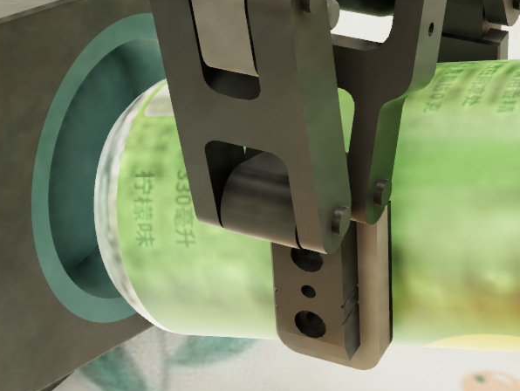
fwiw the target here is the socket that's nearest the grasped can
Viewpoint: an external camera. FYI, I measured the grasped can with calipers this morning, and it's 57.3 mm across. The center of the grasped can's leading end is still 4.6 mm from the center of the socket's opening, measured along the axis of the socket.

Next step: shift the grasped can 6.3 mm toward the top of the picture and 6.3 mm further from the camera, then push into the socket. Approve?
No. That move goes the wrong way. Tilt the grasped can's back end 11° toward the bottom of the picture, pivoting on its leading end. Move the grasped can 6.3 mm toward the top of the picture and 6.3 mm nearer to the camera. Then push it straight in.
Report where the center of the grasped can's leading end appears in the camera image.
(157, 204)
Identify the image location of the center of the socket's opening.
(131, 169)
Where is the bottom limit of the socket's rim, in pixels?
(102, 298)
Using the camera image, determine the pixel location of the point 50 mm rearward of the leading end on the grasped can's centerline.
(355, 205)
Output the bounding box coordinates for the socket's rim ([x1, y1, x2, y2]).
[48, 38, 206, 297]
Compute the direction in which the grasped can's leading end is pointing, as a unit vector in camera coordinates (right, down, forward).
[-0.83, -0.02, 0.56]
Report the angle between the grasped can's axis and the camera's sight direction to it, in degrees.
55°
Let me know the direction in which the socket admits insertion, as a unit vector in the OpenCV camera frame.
[-0.82, -0.20, 0.54]
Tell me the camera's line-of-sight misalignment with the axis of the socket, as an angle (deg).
55°
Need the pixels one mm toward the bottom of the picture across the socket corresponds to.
4.5
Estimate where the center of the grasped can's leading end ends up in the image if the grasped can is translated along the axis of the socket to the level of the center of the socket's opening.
(141, 200)
